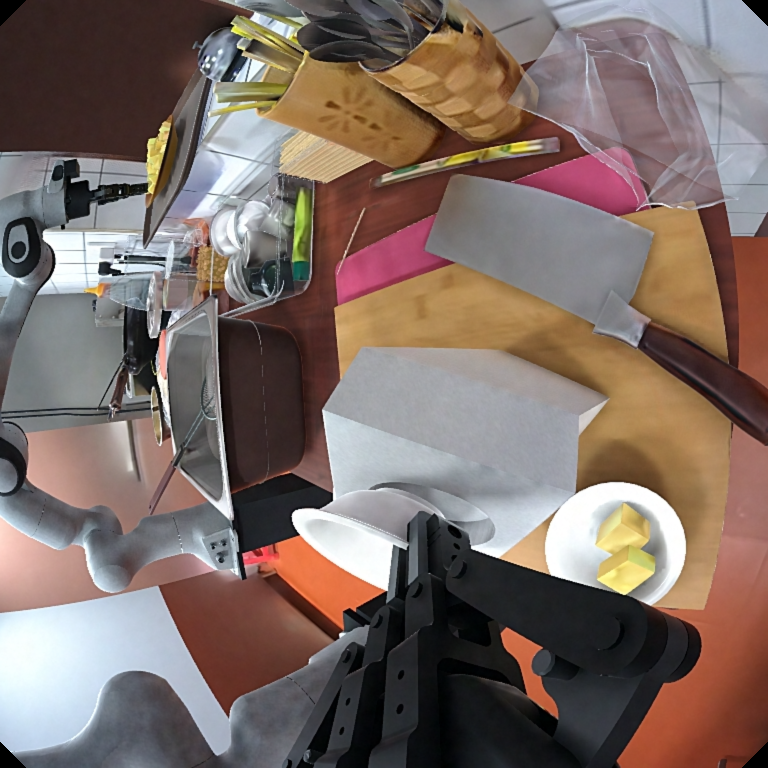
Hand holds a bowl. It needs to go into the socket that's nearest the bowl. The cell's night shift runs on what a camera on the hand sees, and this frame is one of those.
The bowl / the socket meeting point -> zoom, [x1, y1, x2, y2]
[210, 340, 560, 690]
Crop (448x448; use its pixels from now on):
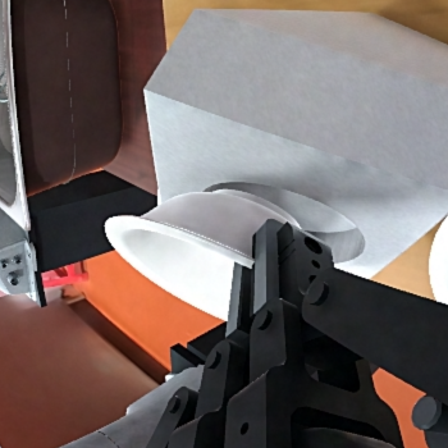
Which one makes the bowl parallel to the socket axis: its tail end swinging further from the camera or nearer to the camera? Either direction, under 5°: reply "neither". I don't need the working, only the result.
neither
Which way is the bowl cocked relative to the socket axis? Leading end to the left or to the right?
right
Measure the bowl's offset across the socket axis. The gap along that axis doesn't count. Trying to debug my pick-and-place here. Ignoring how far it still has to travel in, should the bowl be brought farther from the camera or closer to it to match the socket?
Farther
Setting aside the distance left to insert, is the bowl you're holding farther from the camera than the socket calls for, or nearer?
Nearer
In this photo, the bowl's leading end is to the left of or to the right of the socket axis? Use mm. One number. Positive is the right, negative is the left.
-11.3
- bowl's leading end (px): (254, 218)
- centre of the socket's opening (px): (280, 228)
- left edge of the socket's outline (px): (199, 199)
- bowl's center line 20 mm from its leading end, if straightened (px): (236, 263)
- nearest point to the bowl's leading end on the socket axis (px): (277, 235)
